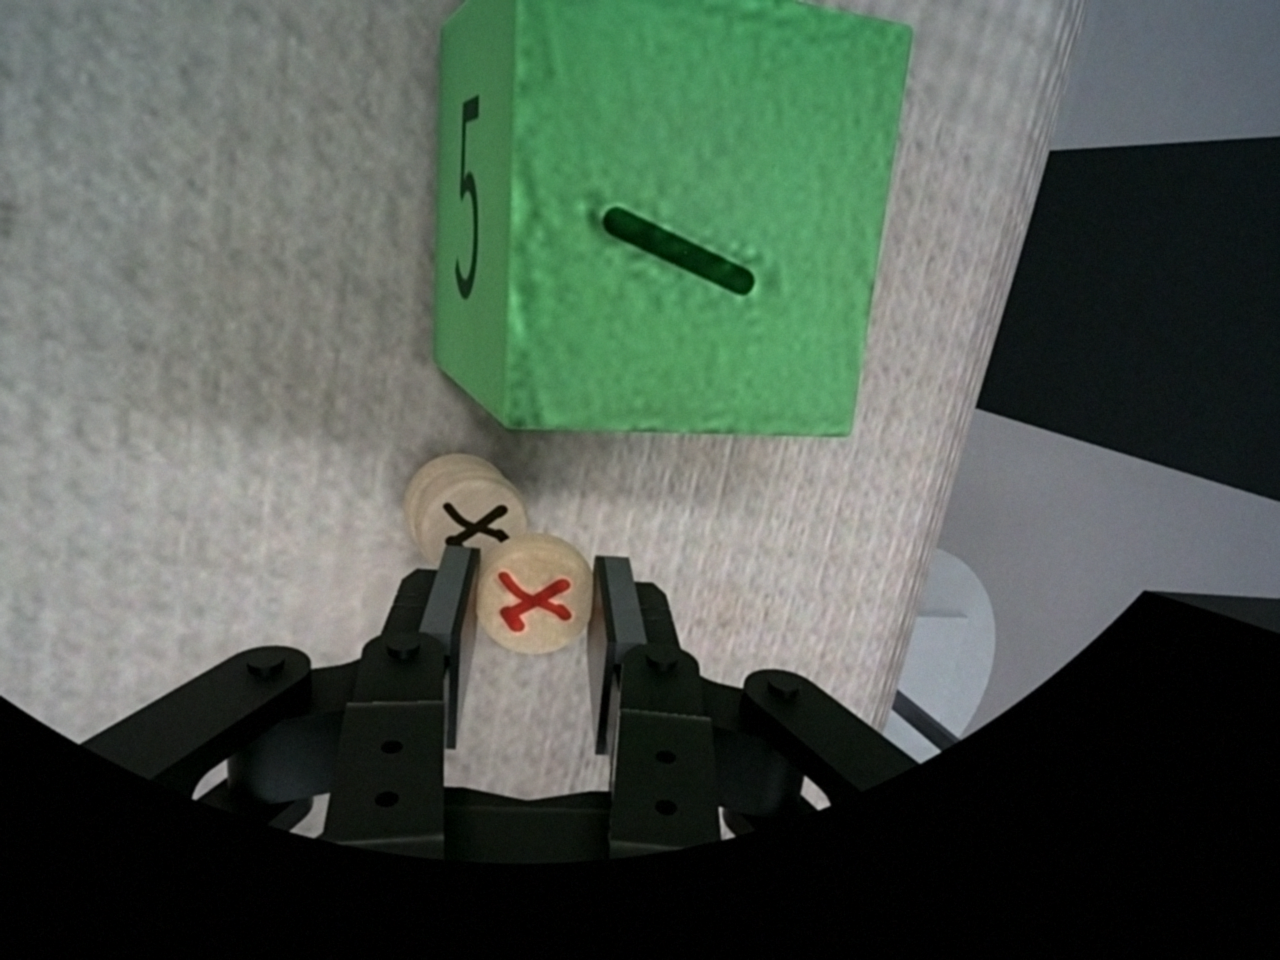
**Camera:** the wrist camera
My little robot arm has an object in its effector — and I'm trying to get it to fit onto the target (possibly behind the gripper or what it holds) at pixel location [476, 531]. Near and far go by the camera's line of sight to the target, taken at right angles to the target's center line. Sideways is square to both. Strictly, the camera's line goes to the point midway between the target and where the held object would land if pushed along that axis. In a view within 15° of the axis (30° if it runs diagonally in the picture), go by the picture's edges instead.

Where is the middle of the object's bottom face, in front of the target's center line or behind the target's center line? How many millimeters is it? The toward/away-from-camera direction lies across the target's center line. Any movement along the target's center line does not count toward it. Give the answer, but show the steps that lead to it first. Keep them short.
Leading end at (535, 582), target at (476, 531)
Gap along the axis ≈ 13.8 mm
Pushed straight on, it lands at (520, 558)
Its miss has a component of 45.8 px away from the viewer
Scale that way ≈ 4.14 px/mm
Offset = 45.8 / 4.14 = 11.1 mm
Final answer: Behind, 11.1 mm
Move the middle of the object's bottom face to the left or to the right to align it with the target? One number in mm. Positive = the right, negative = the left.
-5.2
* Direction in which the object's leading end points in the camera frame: [-0.09, -0.33, 0.94]
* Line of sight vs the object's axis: 26°
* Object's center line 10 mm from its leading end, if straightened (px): (548, 601)
